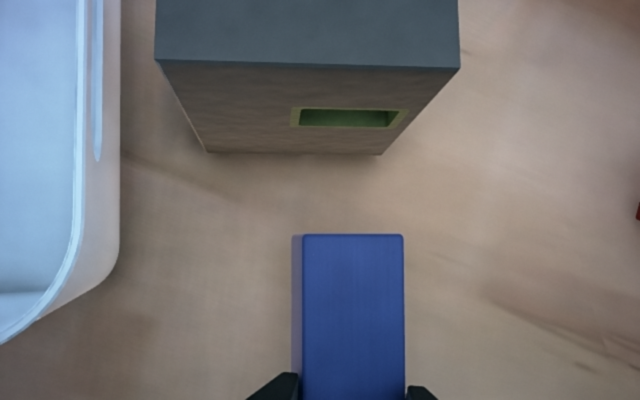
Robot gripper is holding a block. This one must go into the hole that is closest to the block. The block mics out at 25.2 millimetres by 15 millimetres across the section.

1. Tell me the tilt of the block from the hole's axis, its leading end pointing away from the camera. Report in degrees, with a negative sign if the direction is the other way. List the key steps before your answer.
If it were straight, the block would be seen about 86° from end-on
It's seen about 90° from end-on
Its back end leans 90 - 86 = 4° away from the camera, so its leading end points towards the camera
Final answer: -4
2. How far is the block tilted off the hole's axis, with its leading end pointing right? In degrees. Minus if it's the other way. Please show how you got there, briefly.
Leading end at (346,233)
30 mm back along its center line: (346,356)
If it were straight, that would be at (347,358)
The difference has a component of 1.0 px left
At about 4.13 px/mm, that's 1.0 / 4.13 = 0.2 mm
Its back end leans asin(0.2 / 30) = 0° that way
Final answer: 0
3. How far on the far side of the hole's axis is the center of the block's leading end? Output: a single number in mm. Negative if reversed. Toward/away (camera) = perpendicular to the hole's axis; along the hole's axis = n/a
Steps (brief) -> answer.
Leading end at (346,233), hole at (347,118)
Gap along the axis ≈ 32.4 mm
Pushed straight in, it lands at (344,107)
Its miss has a component of 10.8 px towards the camera
Scale that way ≈ 1.12 px/mm
Offset = 10.8 / 1.12 = 9.6 mm
Final answer: -9.6
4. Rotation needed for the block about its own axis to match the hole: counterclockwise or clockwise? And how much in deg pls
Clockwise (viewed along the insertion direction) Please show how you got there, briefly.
Across its leading end, its midline runs from (296,233) to (393,233)
Matched to the hole, that would run from (295,233) to (395,233)
So it's rolled about 10° clockwise
Final answer: Counterclockwise, 10°
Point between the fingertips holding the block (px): (351,389)
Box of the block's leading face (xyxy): [290, 233, 405, 233]
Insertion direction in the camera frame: [-0.01, -0.99, 0.14]
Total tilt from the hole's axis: 4°
